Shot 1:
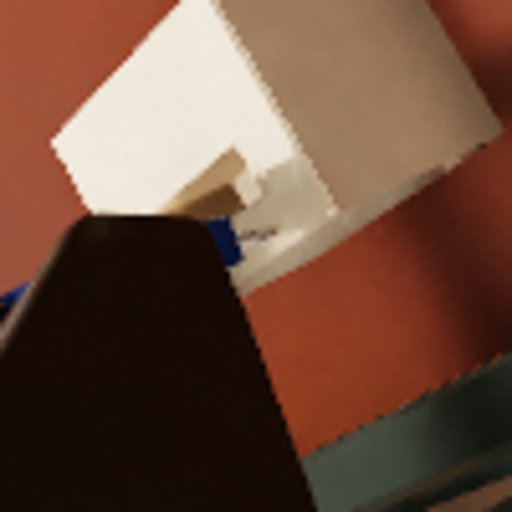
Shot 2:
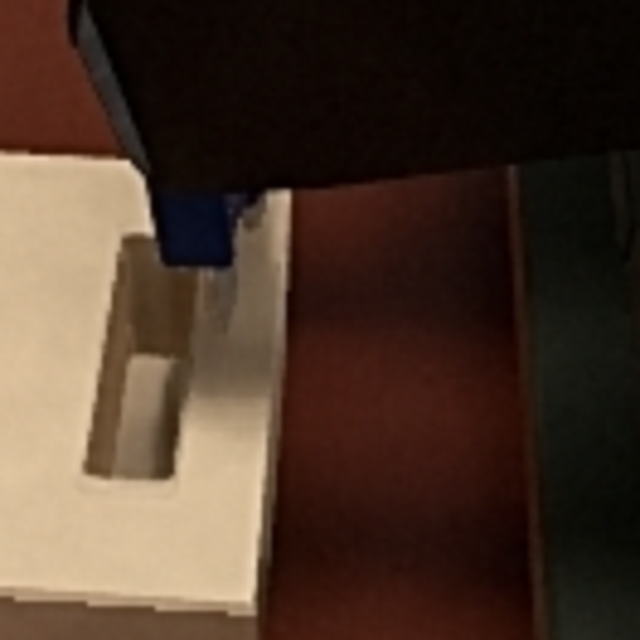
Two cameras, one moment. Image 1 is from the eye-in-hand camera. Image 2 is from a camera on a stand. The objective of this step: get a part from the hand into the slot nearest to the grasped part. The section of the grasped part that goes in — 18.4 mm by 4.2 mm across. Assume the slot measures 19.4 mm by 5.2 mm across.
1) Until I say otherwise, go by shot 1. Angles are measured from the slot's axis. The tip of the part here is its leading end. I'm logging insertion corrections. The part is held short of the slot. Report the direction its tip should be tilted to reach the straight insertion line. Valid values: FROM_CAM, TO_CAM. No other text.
TO_CAM

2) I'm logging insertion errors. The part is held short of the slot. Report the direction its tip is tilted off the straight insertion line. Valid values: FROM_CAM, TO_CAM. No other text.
FROM_CAM

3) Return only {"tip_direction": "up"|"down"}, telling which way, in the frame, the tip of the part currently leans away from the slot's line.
{"tip_direction": "down"}

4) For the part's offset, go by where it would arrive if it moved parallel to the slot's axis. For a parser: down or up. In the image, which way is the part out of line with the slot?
down

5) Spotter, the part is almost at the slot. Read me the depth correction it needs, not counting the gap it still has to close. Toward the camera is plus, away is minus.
-6 mm

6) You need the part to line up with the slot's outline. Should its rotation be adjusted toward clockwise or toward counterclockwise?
It should be adjusted toward counterclockwise.

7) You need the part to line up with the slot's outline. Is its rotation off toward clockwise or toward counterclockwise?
It's off toward clockwise.

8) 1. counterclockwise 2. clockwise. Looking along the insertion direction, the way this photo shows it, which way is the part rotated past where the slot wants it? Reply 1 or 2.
2
